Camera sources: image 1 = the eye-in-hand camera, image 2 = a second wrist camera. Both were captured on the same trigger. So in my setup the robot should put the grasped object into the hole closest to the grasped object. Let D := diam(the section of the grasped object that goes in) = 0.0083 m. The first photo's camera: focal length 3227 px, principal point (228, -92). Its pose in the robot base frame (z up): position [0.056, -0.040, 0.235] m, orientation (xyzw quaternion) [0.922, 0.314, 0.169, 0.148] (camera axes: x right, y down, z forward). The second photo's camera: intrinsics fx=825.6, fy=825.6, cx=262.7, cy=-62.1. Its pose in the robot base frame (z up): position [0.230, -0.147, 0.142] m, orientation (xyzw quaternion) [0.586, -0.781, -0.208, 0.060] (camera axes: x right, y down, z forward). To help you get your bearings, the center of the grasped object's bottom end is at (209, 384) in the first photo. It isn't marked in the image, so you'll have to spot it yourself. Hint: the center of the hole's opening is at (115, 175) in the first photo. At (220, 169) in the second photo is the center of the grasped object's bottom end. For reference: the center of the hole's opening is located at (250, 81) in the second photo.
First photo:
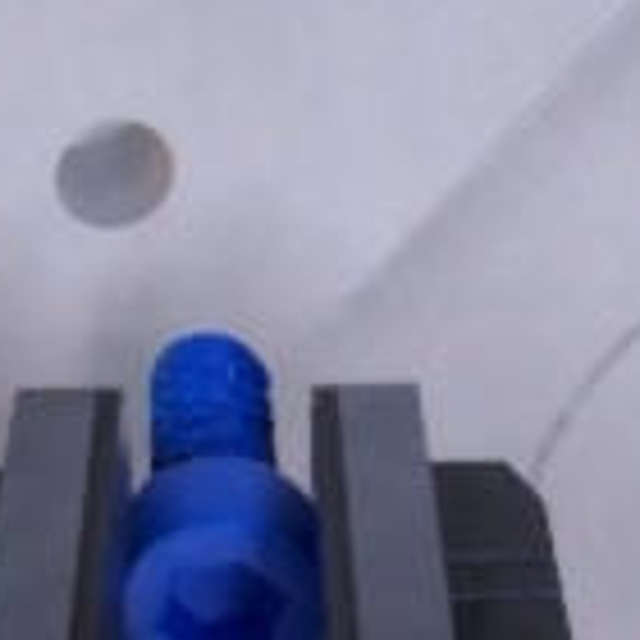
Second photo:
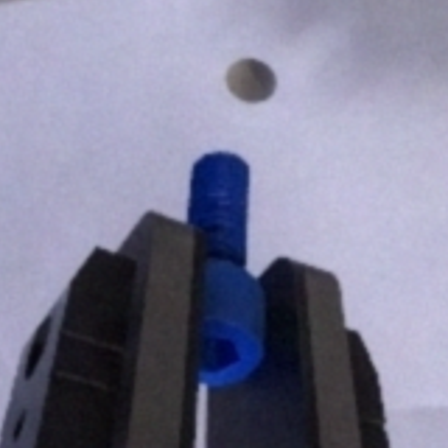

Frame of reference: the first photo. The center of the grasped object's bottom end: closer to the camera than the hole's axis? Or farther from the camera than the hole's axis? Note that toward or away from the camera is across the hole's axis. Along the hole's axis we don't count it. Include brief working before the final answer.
The first photo: leading end at (209, 384), hole at (115, 175)
The second photo: leading end at (220, 169), hole at (250, 81)
Let g be the gap along the axis, d the offset away from the first photo's camera, and s the offset to the right in the first photo
s ≈ 0.5 mm
In the first photo it looks 15.7 mm out along the axis: 0.49 g + 0.87 d = 15.7
In the second photo it looks 13.2 mm out along the axis: 0.57 g - 0.82 d + 0.02 s = 13.2
Solving: g = 27.1 mm, d = 2.8 mm
Answer: farther

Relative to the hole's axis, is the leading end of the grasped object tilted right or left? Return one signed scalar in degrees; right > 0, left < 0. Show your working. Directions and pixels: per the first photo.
Leading end at (209, 384)
20 mm back along its center line: (219, 539)
If it were straight, that would be at (277, 546)
The difference has a component of 50.3 px left
At about 15.87 px/mm, that's 50.3 / 15.87 = 3.2 mm
Its back end leans asin(3.2 / 20) = 9° that way, so its leading end points right
Answer: 9

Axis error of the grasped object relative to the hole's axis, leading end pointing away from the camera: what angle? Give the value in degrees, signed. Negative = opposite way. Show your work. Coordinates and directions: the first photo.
Leading end at (209, 384)
20 mm back along its center line: (219, 539)
If it were straight, that would be at (277, 546)
The difference has a component of 25.8 px closer to the camera
At about 13.0 px/mm, that's 25.8 / 13.0 = 2.0 mm
Its back end leans asin(2.0 / 20) = 6° that way, so its leading end points farther from the camera
Answer: 6
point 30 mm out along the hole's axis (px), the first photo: (199, 376)
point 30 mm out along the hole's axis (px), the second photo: (216, 197)
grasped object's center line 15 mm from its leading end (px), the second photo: (213, 257)
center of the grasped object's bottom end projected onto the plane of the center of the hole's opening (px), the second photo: (251, 68)
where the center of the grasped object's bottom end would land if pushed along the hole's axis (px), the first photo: (133, 201)
